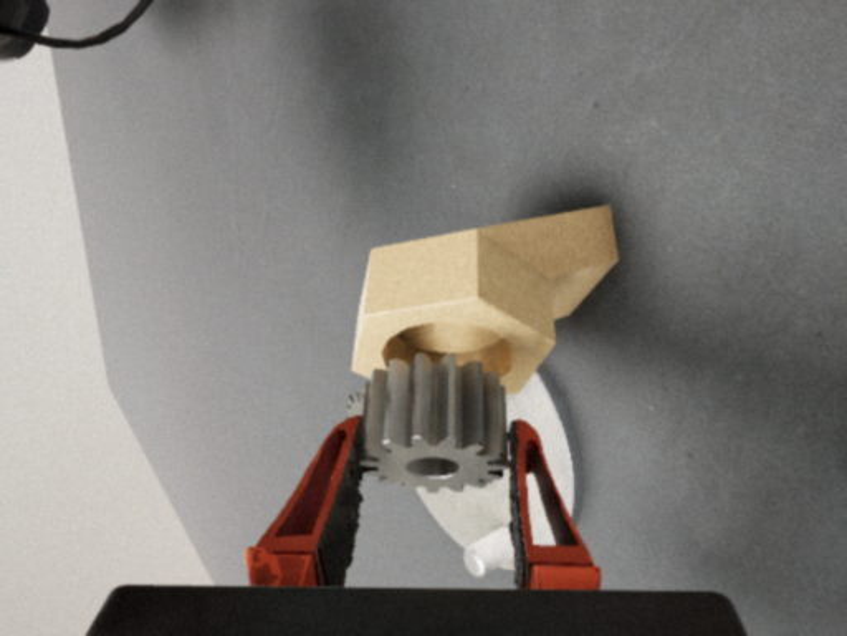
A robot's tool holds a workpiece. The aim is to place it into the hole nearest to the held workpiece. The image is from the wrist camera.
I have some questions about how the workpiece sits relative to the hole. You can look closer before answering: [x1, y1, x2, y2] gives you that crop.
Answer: [280, 210, 590, 520]
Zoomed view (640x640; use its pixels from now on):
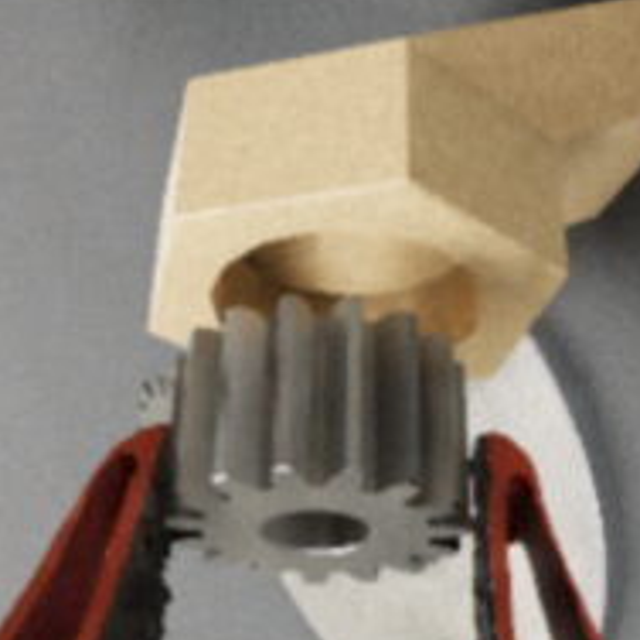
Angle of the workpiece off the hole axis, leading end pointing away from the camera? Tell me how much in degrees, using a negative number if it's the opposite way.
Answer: +1
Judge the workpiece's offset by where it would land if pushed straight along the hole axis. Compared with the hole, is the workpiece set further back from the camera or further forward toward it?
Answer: Further forward
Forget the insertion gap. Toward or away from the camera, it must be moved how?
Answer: Away from the camera
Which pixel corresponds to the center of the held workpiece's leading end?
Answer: [320, 368]
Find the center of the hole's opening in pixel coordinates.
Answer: [347, 307]
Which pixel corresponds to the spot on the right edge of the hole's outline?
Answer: [486, 311]
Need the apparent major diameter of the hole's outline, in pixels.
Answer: 277
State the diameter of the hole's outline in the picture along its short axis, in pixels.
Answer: 140
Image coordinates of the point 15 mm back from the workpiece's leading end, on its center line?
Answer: [317, 463]
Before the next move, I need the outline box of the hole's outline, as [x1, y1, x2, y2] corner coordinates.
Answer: [210, 230, 487, 370]
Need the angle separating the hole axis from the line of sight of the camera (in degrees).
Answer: 60
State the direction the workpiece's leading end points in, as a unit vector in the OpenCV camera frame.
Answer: [0.04, -0.82, 0.57]
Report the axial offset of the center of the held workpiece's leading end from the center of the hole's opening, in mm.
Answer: 13.3
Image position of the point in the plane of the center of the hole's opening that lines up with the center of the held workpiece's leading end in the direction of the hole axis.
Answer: [323, 291]
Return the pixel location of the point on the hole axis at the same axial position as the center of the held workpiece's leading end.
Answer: [346, 383]
